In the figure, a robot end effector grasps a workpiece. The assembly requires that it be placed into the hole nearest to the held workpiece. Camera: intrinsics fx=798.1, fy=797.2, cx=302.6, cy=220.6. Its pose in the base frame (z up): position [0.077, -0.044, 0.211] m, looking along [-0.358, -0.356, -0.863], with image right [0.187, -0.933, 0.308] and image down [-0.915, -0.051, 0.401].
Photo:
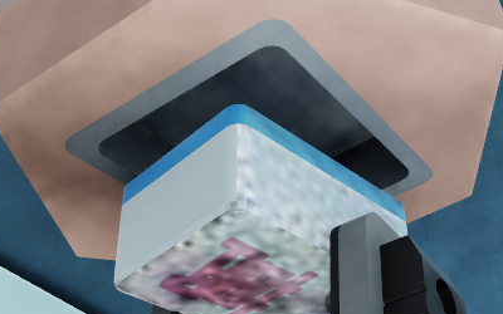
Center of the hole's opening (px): (265, 161)
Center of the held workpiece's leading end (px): (268, 194)
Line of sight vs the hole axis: 55°
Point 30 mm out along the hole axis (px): (288, 310)
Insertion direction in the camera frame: [-0.15, -0.85, 0.51]
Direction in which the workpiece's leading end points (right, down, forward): [-0.04, -0.83, 0.56]
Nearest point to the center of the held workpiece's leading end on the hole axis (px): (268, 180)
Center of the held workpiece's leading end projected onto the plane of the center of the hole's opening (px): (265, 176)
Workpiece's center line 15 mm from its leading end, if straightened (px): (278, 265)
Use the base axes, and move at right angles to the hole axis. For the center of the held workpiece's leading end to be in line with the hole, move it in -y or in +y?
+y
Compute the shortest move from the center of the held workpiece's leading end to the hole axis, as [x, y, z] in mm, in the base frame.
[3.7, 1.3, 2.5]
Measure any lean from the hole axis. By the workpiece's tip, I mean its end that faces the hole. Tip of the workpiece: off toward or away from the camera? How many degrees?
Away, 4°
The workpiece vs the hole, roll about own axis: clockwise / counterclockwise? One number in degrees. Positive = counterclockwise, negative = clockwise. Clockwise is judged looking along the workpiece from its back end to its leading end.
12
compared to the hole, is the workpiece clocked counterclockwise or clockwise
counterclockwise
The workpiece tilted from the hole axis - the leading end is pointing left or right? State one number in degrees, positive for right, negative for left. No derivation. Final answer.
6
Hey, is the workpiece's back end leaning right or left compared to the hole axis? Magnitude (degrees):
6° left
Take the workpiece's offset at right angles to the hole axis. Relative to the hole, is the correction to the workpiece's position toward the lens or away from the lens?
Toward the lens
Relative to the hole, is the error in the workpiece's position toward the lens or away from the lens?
Away from the lens
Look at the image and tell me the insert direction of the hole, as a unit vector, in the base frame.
[0.57, 0.00, -0.82]
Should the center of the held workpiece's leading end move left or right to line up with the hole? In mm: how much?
0 mm
